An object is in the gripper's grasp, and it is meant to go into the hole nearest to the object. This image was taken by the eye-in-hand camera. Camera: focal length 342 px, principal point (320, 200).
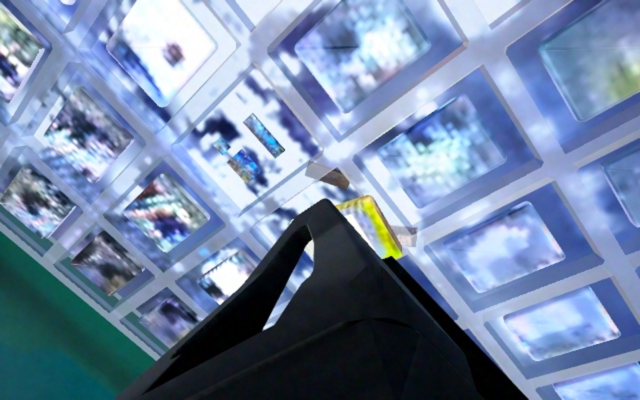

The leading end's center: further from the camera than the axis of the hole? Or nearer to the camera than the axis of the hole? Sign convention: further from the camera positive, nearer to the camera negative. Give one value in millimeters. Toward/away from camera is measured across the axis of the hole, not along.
-8.3

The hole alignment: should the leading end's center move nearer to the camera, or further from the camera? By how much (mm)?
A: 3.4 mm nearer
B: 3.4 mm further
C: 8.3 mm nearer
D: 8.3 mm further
D

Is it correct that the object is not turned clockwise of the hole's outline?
No

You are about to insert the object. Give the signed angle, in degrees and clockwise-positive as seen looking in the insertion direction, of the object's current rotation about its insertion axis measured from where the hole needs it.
+11.5°

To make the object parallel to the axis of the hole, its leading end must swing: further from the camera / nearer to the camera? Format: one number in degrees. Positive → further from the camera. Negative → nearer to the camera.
11.2

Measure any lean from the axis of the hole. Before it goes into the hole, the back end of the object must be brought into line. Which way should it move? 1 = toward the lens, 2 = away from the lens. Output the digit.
1

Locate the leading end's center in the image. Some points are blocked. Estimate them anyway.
(345, 233)

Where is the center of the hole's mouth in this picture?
(319, 235)

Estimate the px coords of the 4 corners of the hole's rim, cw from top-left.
(247, 229), (337, 166), (398, 242), (305, 291)

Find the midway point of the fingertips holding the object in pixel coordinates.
(341, 233)

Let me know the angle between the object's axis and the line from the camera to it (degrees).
44.8

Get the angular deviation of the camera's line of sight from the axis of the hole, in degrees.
35.2

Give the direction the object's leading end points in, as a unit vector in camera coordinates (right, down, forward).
[0.20, -0.62, 0.76]

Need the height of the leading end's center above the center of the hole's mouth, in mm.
5.3

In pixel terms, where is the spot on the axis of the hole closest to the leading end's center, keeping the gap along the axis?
(316, 243)

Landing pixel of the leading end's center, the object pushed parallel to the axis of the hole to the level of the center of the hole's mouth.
(347, 225)

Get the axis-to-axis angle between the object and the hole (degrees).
11.4
